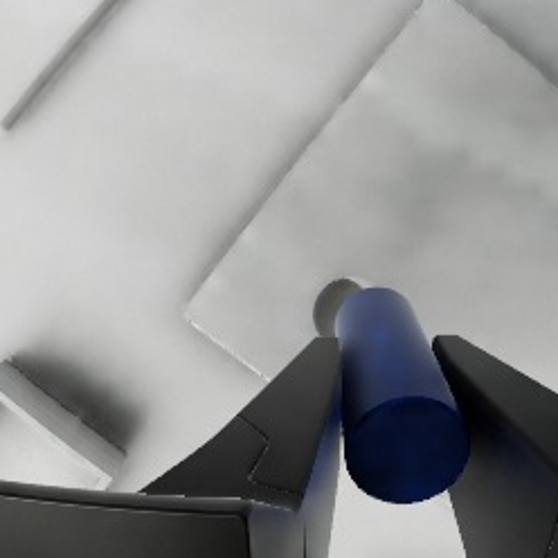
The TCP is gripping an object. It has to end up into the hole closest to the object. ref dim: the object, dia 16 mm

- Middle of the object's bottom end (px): [375, 325]
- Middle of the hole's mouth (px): [349, 313]
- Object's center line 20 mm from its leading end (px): [386, 365]
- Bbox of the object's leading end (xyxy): [334, 286, 416, 363]
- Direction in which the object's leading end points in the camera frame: [0.01, -0.20, 0.98]
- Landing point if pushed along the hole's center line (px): [349, 317]
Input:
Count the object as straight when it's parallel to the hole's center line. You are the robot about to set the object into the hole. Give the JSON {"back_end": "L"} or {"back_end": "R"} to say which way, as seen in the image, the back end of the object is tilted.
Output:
{"back_end": "L"}
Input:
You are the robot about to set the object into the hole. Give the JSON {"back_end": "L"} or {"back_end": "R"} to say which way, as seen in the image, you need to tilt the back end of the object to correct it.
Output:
{"back_end": "R"}
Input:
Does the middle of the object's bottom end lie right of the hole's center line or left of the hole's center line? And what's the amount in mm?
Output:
0.0 mm
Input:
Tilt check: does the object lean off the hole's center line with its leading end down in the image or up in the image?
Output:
Up
